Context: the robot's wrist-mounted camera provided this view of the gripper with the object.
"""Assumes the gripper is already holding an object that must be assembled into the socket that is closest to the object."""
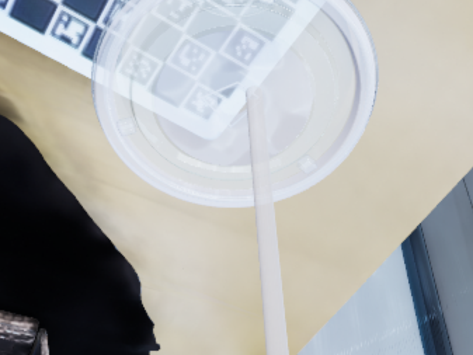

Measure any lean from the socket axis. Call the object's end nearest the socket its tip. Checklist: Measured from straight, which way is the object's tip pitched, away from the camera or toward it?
The tip is pitched 6° toward the camera.
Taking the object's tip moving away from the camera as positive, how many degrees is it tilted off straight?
-6°
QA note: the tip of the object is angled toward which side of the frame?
Left
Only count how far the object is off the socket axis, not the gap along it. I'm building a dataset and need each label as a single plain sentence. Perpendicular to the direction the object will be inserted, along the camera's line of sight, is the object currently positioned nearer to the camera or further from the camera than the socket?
It is positioned nearer to the camera.
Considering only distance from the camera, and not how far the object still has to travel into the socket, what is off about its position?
It is too close to the camera
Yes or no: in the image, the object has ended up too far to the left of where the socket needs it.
No
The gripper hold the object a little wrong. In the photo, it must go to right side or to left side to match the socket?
Left side
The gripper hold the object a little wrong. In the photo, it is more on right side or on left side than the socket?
Right side
